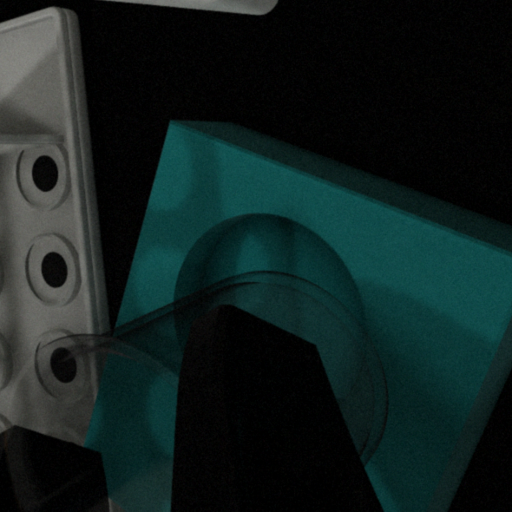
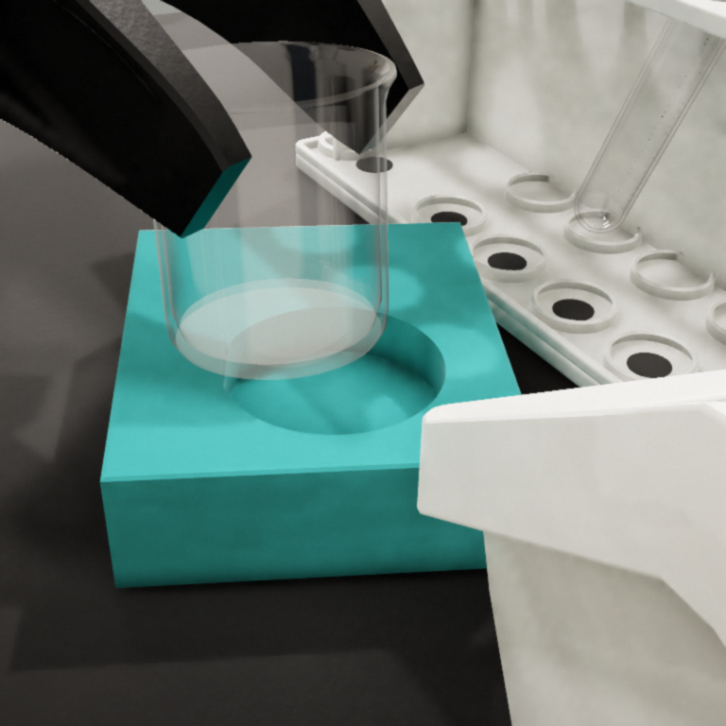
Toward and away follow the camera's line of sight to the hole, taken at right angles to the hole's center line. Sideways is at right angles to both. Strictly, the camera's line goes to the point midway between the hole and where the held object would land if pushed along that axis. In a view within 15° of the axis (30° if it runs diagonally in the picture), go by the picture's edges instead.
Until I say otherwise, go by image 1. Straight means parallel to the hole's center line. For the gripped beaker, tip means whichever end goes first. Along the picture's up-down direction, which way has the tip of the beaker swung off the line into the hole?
Upward
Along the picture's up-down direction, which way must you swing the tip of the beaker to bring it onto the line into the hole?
Downward
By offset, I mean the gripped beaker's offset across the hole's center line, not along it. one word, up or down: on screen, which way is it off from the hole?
down
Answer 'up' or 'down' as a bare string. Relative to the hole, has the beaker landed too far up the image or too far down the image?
down
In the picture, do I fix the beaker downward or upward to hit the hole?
Fix it upward in the picture.
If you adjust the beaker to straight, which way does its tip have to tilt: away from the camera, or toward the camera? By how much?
Away from the camera, 3 degrees
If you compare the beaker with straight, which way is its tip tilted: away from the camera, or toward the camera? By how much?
Toward the camera, 3 degrees
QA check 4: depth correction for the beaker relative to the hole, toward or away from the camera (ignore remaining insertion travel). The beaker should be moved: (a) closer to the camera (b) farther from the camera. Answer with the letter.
b
